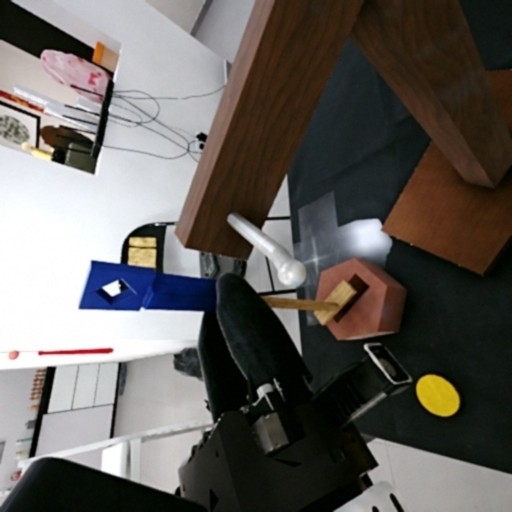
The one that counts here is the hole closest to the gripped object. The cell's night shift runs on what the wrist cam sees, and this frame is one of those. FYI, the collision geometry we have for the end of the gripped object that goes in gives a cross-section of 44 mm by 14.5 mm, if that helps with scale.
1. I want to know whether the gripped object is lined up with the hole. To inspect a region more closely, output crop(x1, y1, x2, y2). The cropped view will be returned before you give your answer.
crop(170, 170, 410, 410)
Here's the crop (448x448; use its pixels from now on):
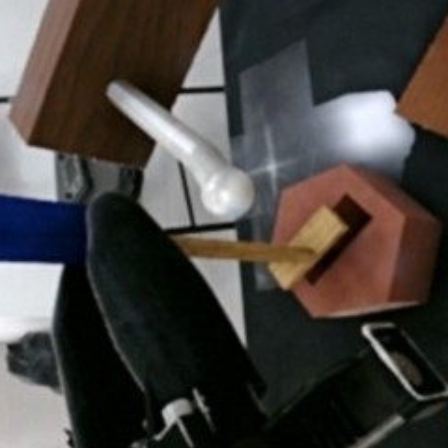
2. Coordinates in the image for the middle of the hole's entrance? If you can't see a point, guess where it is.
(328, 240)
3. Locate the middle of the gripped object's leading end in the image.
(309, 248)
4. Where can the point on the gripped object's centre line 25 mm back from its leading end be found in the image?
(277, 245)
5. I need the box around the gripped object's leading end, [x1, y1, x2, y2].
[274, 205, 349, 289]
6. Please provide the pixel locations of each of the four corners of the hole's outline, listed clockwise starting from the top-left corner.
(345, 192), (372, 217), (312, 286), (290, 260)
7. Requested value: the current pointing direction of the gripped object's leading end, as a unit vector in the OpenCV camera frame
[0.77, 0.16, 0.61]
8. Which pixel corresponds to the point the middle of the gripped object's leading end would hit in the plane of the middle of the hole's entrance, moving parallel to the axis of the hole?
(331, 250)
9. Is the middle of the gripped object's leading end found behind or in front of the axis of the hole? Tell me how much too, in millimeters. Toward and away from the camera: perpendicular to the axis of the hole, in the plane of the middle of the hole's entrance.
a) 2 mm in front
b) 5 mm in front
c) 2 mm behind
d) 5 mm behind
a
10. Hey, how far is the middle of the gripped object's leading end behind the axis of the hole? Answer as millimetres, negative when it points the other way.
-2
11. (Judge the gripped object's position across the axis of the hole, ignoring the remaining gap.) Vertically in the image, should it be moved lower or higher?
Higher
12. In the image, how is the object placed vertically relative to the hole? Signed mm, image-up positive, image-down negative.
-5 mm
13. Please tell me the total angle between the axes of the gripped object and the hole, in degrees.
0
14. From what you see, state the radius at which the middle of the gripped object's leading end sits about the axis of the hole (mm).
5
